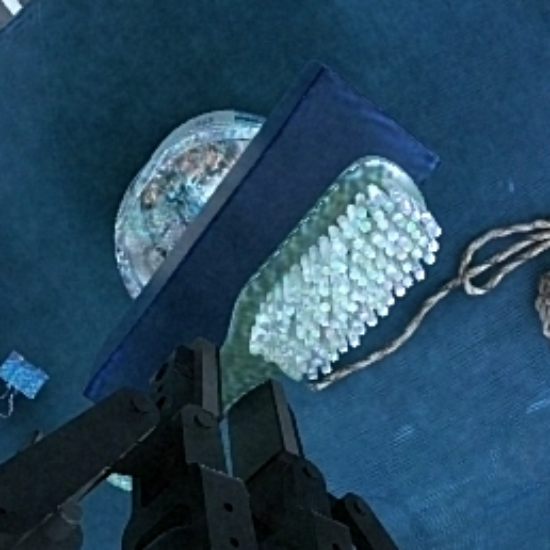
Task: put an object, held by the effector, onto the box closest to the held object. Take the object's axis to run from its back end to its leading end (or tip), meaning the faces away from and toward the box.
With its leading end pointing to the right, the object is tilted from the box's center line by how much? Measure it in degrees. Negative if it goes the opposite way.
3.7
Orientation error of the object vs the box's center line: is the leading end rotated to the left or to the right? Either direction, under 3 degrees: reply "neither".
Right
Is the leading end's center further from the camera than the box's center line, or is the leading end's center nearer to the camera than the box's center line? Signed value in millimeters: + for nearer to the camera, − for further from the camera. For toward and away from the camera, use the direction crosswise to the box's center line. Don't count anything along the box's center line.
-13.2
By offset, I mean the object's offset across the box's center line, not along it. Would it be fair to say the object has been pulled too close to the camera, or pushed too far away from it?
pushed
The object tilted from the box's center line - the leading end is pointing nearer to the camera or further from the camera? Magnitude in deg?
6.1 degrees nearer
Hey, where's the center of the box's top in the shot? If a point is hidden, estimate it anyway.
[248, 292]
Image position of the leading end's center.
[239, 363]
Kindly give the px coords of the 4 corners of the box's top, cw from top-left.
[325, 65], [444, 161], [190, 458], [80, 397]
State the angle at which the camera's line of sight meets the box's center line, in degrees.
26.0
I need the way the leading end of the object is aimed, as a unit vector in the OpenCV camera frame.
[0.03, -0.42, 0.91]
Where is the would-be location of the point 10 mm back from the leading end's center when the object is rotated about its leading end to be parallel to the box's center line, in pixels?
[239, 380]
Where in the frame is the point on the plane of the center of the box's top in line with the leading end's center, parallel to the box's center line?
[237, 325]
